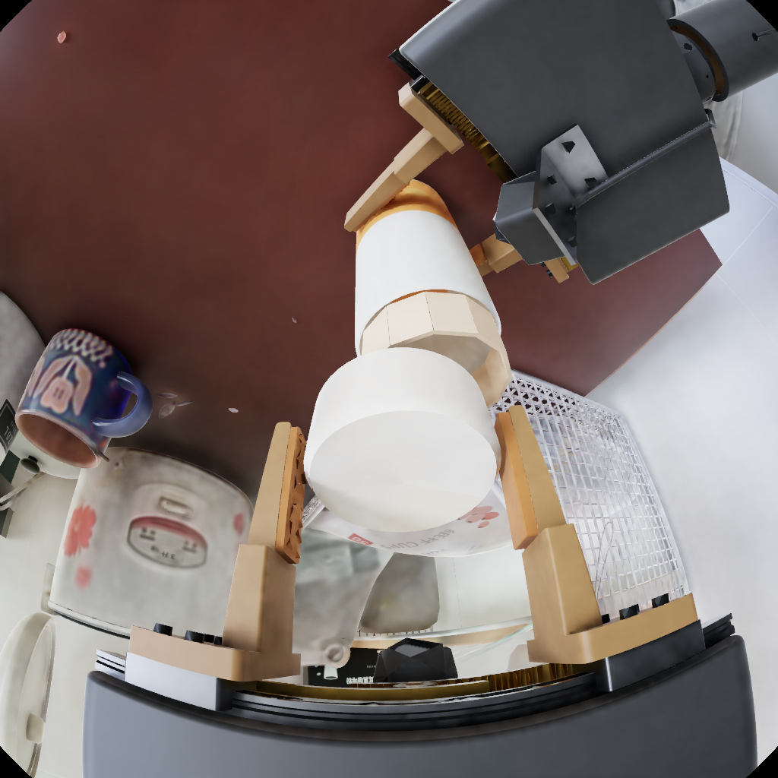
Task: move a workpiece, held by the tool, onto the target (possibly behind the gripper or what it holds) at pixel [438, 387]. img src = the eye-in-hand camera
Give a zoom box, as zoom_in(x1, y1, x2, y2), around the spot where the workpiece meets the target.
zoom_in(200, 180, 560, 540)
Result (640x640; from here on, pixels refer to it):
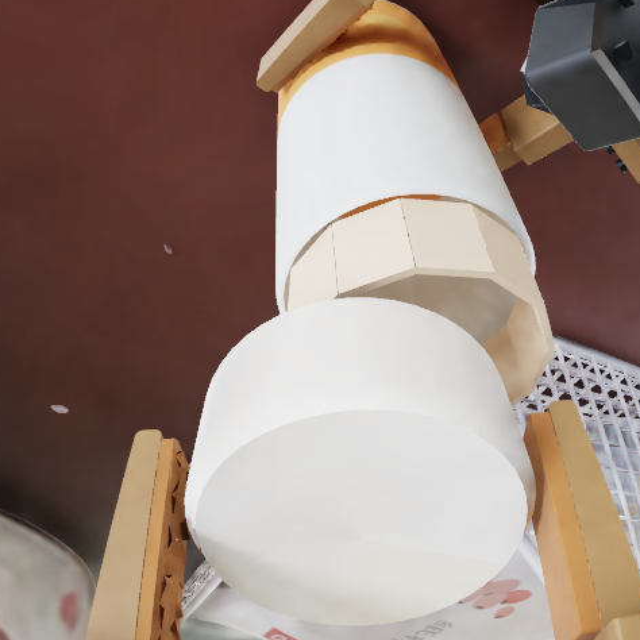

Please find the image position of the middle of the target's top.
(423,368)

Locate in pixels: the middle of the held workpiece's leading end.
(356,431)

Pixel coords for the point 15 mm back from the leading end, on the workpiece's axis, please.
(360,496)

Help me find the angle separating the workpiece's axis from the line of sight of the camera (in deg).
41

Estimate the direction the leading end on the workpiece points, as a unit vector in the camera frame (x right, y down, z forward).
[-0.01, -0.59, 0.81]

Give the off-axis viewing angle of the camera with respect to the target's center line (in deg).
52

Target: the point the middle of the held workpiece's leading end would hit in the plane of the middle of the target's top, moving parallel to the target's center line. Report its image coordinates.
(351,385)

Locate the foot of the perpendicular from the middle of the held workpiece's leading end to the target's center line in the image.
(432,414)

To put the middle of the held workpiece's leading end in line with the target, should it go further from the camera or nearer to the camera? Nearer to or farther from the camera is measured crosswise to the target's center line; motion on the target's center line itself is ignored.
nearer

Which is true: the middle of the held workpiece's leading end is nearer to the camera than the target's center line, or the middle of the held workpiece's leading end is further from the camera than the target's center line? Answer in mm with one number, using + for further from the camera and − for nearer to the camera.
2

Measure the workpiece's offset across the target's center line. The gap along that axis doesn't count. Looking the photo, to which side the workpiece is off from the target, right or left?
Left

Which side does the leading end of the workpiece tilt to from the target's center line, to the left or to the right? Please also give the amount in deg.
0 degrees

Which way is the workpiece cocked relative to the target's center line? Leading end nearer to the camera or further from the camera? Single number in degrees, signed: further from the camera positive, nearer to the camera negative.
15
